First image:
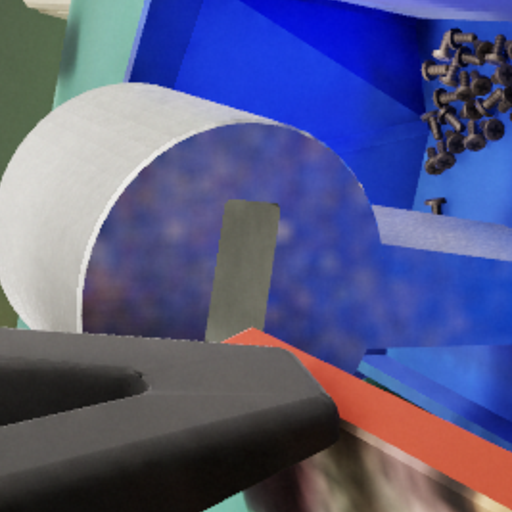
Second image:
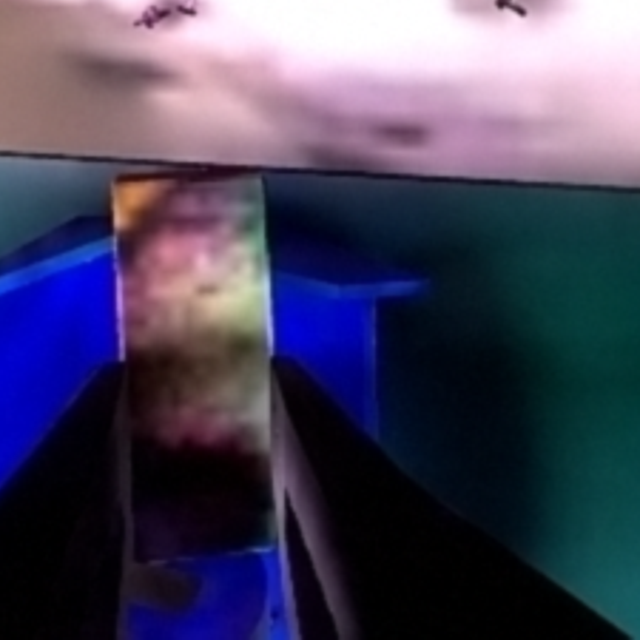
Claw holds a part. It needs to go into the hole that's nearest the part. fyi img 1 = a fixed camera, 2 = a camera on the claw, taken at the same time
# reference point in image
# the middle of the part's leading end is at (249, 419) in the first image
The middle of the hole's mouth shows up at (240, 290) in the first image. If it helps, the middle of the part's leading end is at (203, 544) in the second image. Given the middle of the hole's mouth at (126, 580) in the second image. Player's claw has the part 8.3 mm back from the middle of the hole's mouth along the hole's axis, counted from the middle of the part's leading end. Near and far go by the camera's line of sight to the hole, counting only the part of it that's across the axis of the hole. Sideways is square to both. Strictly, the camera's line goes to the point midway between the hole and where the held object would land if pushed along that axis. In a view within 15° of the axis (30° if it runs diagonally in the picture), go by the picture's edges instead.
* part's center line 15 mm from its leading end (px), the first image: (329, 469)
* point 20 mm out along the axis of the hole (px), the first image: (329, 344)
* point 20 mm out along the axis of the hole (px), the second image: (122, 438)
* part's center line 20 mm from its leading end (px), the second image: (196, 388)
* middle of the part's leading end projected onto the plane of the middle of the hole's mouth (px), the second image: (204, 605)
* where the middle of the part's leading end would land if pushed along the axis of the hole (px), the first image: (216, 392)
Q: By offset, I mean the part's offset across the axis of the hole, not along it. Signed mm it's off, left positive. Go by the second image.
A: -10 mm
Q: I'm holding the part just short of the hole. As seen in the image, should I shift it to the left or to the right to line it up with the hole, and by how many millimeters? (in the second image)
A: To the left, 10 mm
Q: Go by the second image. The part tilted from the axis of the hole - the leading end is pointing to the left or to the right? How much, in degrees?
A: right, 1°
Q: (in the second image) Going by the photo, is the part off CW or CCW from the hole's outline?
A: It's off 24° CCW.
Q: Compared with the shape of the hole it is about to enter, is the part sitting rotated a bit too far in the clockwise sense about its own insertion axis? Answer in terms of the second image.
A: No
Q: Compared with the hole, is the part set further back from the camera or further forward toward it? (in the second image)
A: Further forward
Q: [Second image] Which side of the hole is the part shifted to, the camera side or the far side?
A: The camera side, 5 mm.
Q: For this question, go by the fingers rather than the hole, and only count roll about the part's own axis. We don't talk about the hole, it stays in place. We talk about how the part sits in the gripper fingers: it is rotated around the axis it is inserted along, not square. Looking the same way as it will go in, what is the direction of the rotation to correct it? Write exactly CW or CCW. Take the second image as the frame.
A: CW
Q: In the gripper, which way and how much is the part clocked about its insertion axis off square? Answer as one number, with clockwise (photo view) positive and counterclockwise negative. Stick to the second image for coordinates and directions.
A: -6°
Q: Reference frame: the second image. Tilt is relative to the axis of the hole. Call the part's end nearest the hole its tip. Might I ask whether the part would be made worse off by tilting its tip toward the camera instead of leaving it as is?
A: Yes
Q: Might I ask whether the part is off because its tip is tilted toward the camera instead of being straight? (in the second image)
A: Yes
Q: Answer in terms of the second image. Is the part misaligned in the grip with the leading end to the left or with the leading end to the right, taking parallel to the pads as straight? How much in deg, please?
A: right, 1°
